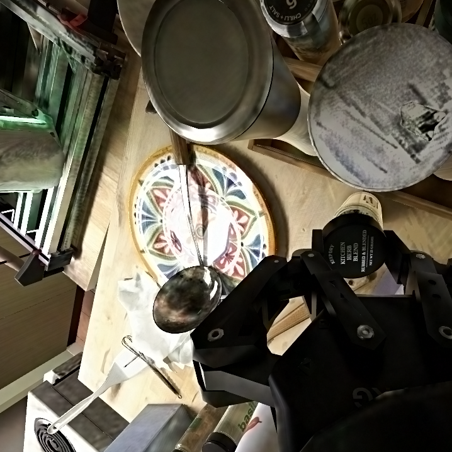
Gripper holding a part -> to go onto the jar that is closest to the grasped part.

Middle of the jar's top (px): [354, 232]
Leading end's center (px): [351, 241]
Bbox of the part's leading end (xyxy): [318, 212, 383, 266]
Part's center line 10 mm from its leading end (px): [353, 249]
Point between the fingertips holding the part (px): [350, 240]
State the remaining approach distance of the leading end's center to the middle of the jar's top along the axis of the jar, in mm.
Unclear at this size: roughly 18 to 39 mm. A closer look would settle it.
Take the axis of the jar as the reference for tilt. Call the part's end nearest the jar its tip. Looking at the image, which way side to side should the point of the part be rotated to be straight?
Right
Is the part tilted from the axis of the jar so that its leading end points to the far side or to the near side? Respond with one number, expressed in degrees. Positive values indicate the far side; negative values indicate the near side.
-11
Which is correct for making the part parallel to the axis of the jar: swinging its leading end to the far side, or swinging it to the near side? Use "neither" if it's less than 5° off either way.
Far side
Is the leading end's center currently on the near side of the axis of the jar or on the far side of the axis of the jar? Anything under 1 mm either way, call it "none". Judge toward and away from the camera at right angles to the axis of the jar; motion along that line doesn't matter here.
none
